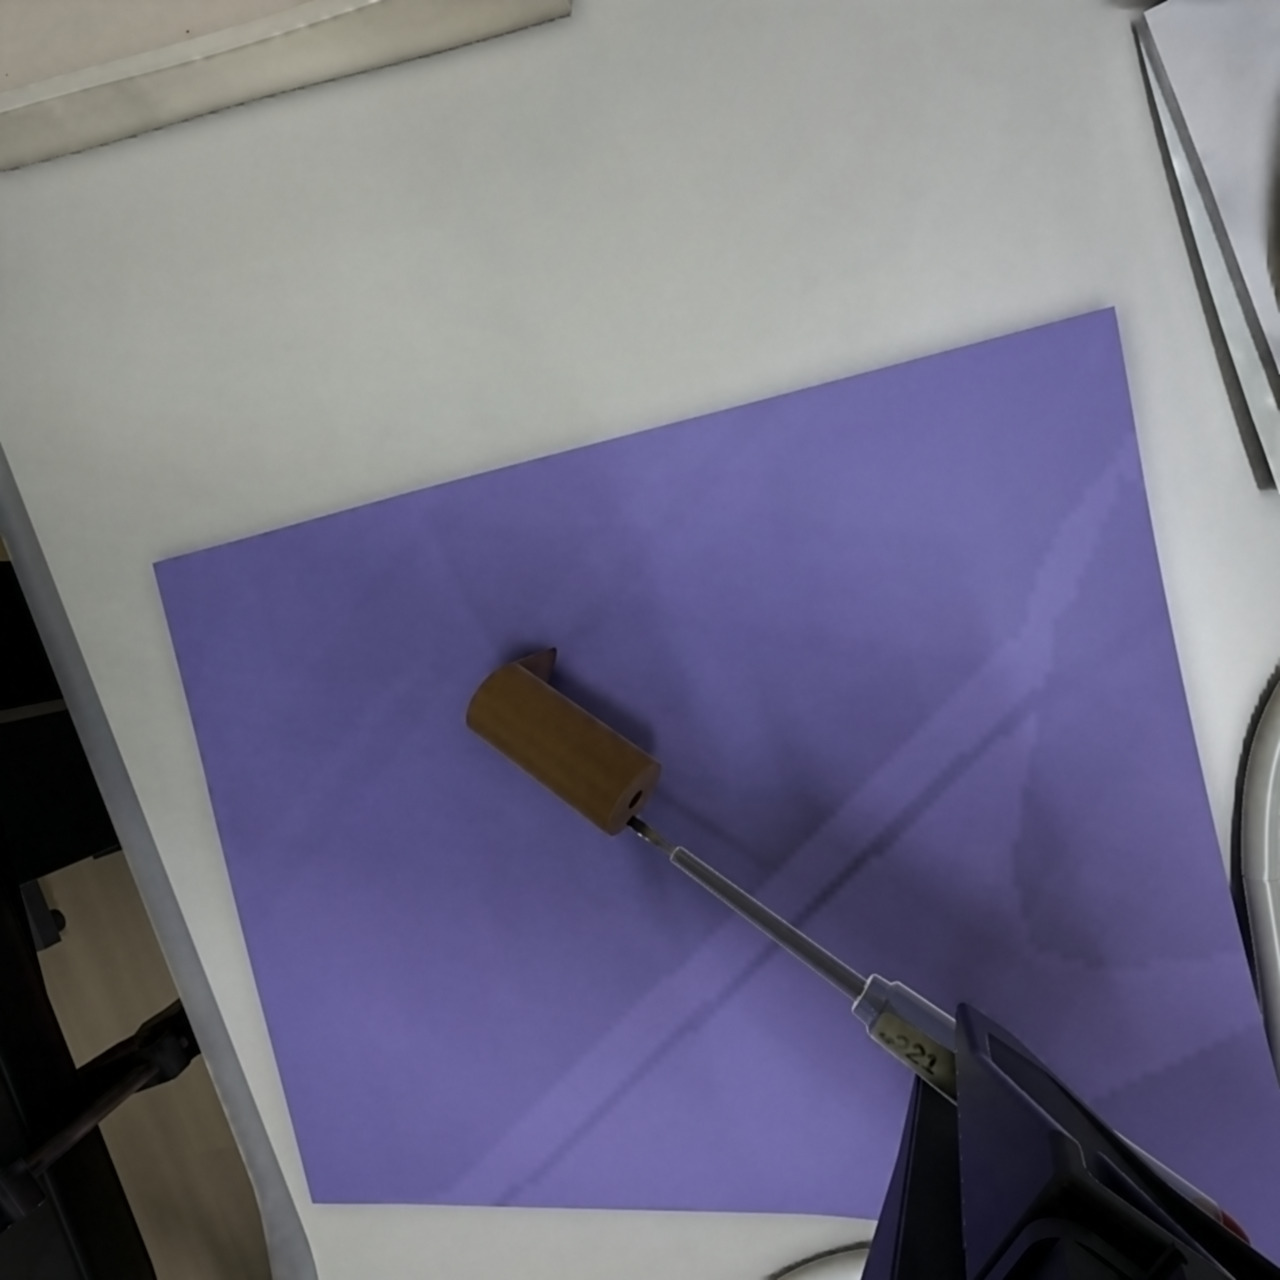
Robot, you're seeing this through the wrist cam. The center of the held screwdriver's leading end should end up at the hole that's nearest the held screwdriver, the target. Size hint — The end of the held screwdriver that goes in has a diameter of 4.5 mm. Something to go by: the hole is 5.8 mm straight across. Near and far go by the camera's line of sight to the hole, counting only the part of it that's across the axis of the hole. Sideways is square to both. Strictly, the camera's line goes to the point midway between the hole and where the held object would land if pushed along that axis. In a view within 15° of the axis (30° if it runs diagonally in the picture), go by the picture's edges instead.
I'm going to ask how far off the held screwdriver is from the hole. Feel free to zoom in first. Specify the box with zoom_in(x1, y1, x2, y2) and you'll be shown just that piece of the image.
zoom_in(590, 760, 740, 910)
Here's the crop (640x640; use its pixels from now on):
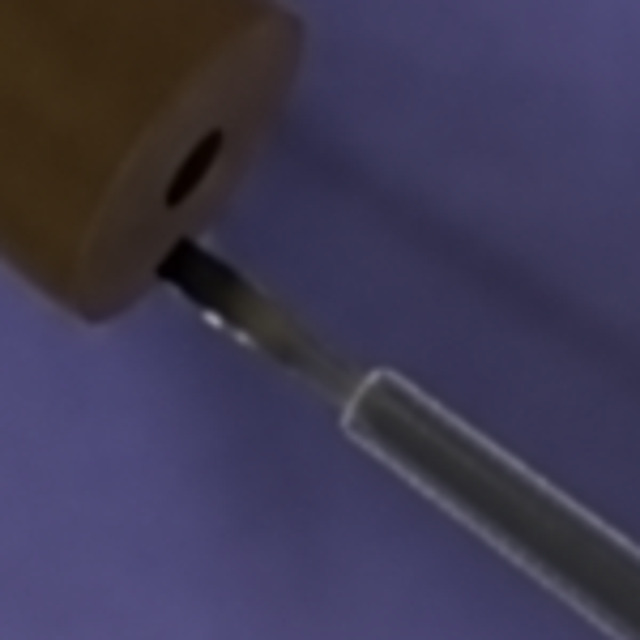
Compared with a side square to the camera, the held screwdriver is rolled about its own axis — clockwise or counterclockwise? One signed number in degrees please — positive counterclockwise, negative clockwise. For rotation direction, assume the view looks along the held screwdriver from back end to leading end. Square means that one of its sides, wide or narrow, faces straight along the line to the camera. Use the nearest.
-12
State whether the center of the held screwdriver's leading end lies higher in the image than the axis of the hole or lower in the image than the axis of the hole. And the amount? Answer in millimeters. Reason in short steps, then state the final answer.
Leading end at (168, 254), hole at (194, 168)
Gap along the axis ≈ 1.8 mm
Pushed straight in, it lands at (145, 236)
Its miss has a component of 84.1 px toward the bottom of the picture
Scale that way ≈ 16.88 px/mm
Offset = 84.1 / 16.88 = 5.0 mm
=> lower, 5.0 mm
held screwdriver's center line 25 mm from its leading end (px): (512, 508)
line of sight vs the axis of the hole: 75°
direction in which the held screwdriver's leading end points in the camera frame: [-0.79, -0.49, 0.37]
